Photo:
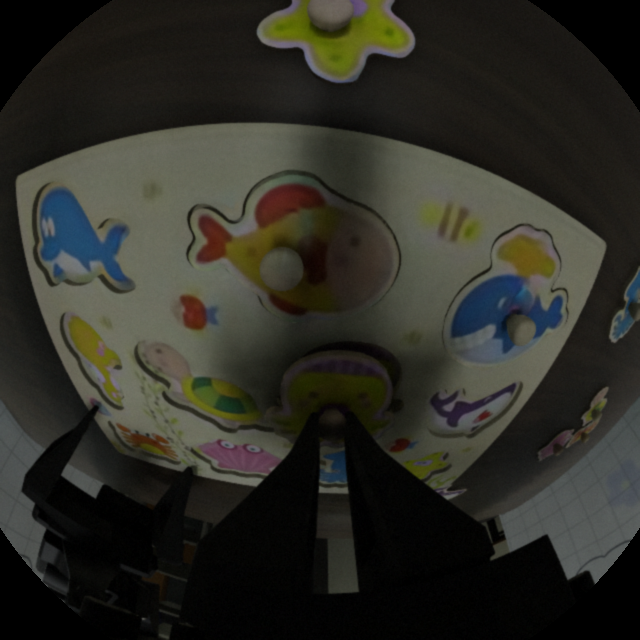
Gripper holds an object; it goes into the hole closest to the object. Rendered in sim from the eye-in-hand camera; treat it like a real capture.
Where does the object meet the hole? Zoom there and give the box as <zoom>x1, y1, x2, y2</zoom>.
<zoom>190, 220, 460, 490</zoom>
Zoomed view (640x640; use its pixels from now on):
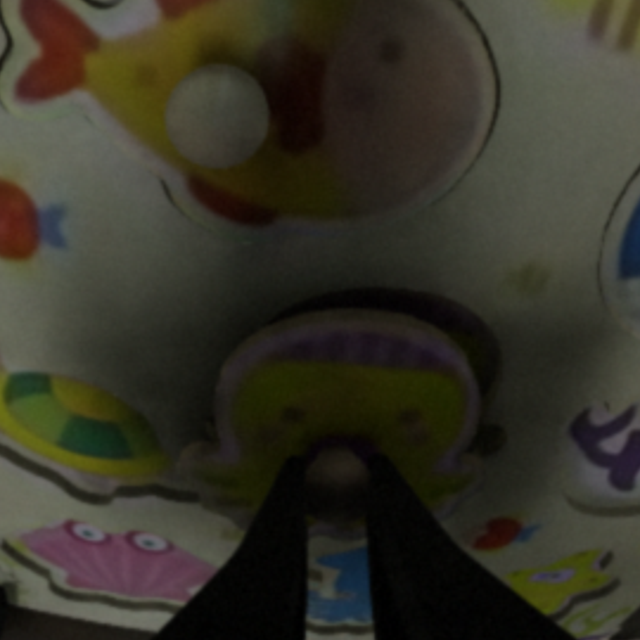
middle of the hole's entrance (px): (366, 417)
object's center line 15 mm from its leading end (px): (343, 506)
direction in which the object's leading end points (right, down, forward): [-0.01, -0.43, 0.90]
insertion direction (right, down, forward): [0.00, -0.52, 0.85]
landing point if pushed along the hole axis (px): (338, 421)
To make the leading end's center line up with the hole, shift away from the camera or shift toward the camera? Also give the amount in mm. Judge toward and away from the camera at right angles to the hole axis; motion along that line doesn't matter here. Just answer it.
0 mm
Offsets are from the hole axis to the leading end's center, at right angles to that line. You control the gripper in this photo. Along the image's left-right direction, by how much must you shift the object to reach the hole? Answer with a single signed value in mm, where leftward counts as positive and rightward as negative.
-5 mm
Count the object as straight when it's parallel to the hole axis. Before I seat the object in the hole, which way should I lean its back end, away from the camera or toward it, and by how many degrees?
Away from the camera, by 6 degrees.
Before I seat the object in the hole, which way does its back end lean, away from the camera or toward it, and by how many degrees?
Toward the camera, by 6 degrees.
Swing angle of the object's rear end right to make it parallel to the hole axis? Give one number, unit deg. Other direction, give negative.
-1
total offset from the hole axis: 5 mm
